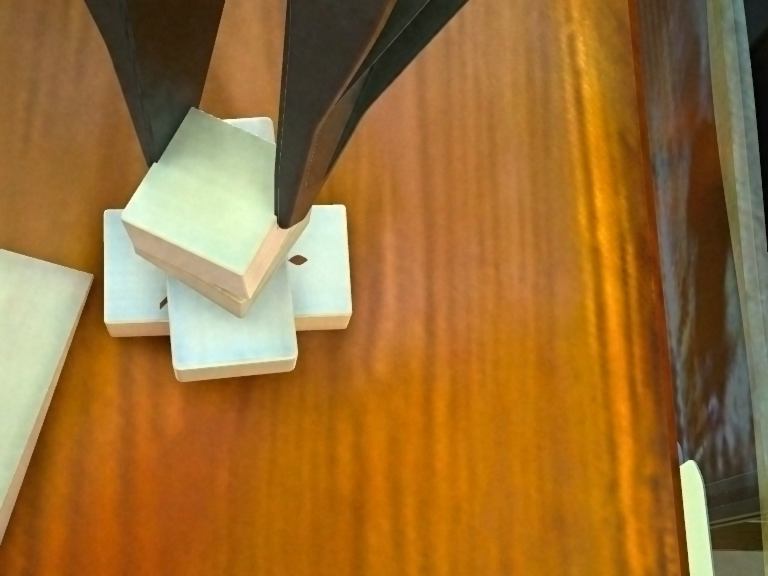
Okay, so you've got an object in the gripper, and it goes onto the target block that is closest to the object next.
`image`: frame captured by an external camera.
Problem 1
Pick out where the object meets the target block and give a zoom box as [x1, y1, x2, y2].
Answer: [0, 0, 350, 350]
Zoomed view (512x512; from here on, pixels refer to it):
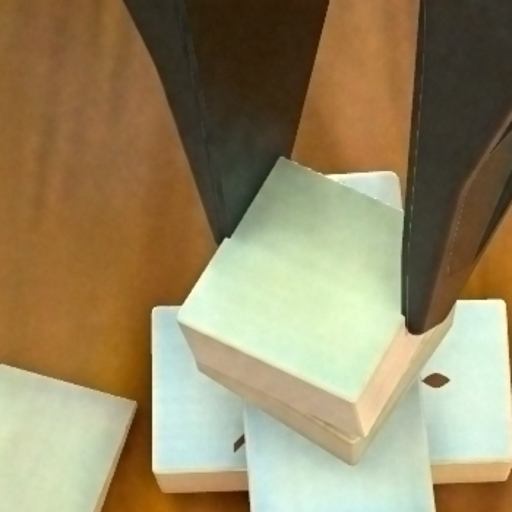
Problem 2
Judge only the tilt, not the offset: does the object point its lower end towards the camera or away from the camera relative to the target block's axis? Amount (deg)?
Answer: 5.8 degrees towards
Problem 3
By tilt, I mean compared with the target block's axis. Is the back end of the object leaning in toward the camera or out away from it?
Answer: away
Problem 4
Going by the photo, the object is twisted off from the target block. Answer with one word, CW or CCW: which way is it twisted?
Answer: CCW
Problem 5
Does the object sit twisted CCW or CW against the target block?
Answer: It sits twisted 4.4° CCW.
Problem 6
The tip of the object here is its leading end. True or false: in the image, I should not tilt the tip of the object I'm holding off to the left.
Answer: False
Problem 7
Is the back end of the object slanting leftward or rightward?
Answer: It slants leftward.
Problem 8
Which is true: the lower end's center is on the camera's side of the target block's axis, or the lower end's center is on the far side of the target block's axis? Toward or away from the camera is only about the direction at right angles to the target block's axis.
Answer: Camera's side
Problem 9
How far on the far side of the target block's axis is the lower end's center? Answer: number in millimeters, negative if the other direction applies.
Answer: -3
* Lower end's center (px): (327, 318)
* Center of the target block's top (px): (325, 314)
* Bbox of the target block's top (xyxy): [184, 187, 462, 446]
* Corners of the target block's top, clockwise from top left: (295, 187), (462, 289), (357, 446), (184, 340)
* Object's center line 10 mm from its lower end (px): (318, 288)
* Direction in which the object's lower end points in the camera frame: [-0.01, 0.36, 0.93]
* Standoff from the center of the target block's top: 7 mm
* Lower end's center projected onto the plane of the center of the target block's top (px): (327, 333)
